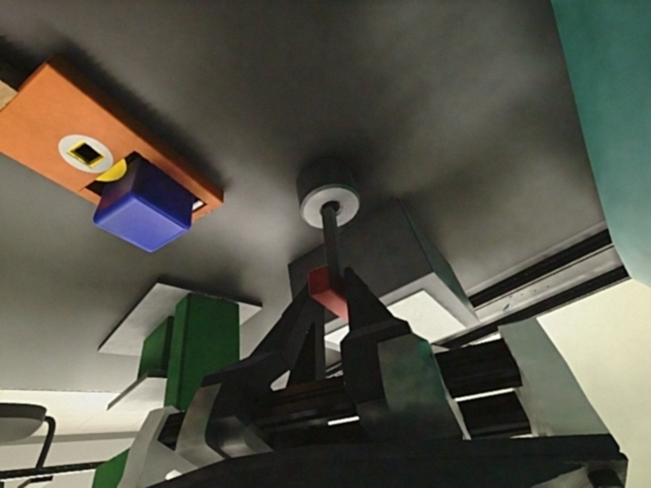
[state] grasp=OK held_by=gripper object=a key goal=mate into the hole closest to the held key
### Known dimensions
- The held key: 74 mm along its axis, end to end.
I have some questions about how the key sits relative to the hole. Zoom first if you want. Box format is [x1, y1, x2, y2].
[290, 170, 390, 270]
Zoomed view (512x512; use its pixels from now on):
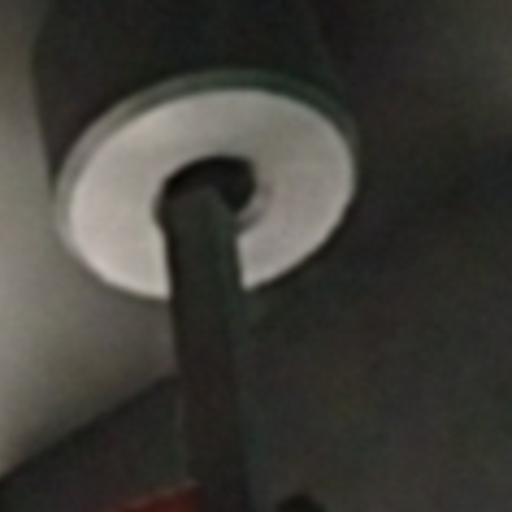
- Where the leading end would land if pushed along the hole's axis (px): [190, 185]
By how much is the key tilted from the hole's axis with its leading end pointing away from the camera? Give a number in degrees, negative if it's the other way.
0
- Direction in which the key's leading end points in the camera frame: [-0.08, -0.80, 0.60]
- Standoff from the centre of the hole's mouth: 0.44 cm
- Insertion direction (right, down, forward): [-0.19, -0.77, 0.61]
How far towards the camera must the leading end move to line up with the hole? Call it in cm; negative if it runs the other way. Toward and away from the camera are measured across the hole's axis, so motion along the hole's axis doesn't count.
-0.42
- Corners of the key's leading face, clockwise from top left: [156, 202], [208, 179], [236, 213], [185, 235]
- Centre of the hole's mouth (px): [212, 201]
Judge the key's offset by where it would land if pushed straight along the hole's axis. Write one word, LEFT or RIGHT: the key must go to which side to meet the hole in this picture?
RIGHT
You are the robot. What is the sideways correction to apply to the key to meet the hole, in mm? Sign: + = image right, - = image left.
+2.3 mm
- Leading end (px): [196, 208]
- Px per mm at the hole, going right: 7.1
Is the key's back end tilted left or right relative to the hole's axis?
Left
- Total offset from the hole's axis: 0.48 cm
